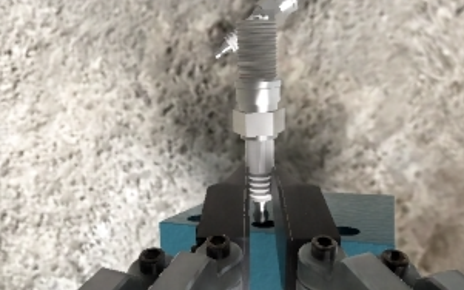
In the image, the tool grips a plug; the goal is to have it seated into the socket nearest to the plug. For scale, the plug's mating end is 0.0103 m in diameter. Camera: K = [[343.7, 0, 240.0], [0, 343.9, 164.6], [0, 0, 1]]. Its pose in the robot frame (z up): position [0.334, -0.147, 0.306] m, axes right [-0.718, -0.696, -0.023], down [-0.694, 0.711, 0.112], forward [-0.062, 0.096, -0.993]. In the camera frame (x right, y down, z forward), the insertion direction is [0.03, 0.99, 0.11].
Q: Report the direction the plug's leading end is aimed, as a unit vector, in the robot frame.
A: [-0.71, 0.67, -0.22]
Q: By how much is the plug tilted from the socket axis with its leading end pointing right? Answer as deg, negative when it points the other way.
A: 0
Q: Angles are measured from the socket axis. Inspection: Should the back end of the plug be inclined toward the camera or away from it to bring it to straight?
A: The back end should be inclined 13° away from the camera.
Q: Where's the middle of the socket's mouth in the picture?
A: (265, 223)
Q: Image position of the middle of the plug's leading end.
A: (261, 219)
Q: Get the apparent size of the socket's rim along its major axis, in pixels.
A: 28 px
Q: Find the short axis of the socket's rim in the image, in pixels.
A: 8 px
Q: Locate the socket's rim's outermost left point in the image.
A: (251, 224)
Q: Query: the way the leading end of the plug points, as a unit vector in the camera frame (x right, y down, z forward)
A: [0.04, 0.94, 0.33]
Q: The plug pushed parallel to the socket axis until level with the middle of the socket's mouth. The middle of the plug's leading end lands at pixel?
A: (261, 224)
